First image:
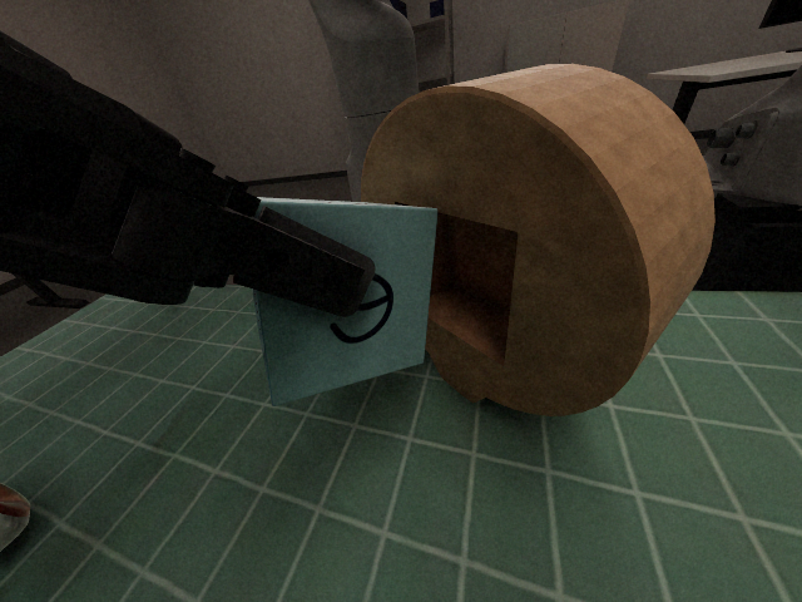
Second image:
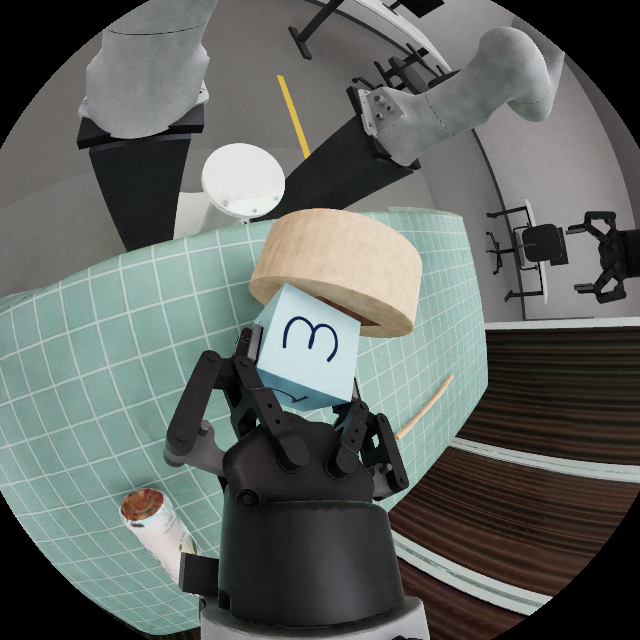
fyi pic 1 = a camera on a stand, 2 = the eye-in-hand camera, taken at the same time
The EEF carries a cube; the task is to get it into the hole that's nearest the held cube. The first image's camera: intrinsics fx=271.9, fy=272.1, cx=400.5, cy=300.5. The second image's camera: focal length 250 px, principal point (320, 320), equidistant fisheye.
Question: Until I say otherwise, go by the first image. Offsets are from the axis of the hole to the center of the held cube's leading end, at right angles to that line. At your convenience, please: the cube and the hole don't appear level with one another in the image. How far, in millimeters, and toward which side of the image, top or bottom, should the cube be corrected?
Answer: Toward the bottom, 18.1 mm

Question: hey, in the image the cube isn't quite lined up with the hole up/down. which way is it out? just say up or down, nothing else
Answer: up

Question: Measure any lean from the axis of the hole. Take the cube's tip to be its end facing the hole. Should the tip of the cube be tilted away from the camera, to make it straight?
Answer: No

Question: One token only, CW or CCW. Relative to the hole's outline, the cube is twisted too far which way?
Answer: CCW

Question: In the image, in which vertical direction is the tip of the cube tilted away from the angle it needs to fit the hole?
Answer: Down

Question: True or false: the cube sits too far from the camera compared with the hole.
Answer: True

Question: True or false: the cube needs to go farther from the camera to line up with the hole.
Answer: False

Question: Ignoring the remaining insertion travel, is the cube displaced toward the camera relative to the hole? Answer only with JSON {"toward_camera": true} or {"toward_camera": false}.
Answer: {"toward_camera": false}
